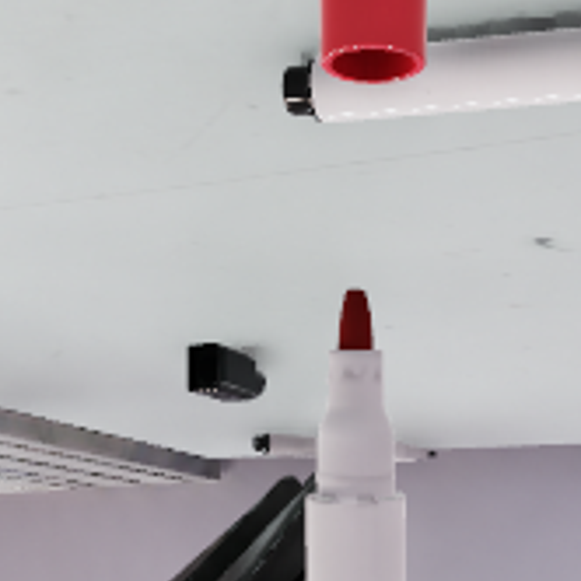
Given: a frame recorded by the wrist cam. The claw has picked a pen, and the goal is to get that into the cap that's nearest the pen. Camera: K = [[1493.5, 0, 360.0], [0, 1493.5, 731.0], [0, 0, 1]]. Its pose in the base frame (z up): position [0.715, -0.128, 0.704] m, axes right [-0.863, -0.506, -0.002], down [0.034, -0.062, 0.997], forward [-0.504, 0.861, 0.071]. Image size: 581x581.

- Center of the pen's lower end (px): (355, 288)
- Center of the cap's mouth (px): (373, 65)
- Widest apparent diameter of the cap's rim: 85 px
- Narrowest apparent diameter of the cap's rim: 32 px
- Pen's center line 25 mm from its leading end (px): (356, 569)
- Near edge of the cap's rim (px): (373, 48)
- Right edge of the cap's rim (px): (416, 65)
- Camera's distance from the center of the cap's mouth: 14.3 cm
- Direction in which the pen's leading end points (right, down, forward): [0.00, -0.96, -0.28]
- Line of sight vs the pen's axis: 90 degrees
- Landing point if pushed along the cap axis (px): (356, 65)
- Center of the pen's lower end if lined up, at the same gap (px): (372, 288)
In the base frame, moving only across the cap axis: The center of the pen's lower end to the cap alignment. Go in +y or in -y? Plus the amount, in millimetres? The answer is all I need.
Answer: -y, 0.8 mm
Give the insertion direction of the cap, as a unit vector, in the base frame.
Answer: [0.00, 0.00, -1.00]
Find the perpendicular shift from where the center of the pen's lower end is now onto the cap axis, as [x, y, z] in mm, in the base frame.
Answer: [-1.3, -0.8, 0.0]
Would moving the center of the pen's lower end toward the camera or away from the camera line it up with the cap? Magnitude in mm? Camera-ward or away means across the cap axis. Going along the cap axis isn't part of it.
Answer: 0.0 mm
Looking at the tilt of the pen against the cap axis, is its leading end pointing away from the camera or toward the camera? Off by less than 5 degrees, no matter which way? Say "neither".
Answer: Toward
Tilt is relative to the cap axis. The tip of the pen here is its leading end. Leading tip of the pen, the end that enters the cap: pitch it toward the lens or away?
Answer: Away
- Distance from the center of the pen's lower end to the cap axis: 1.5 mm
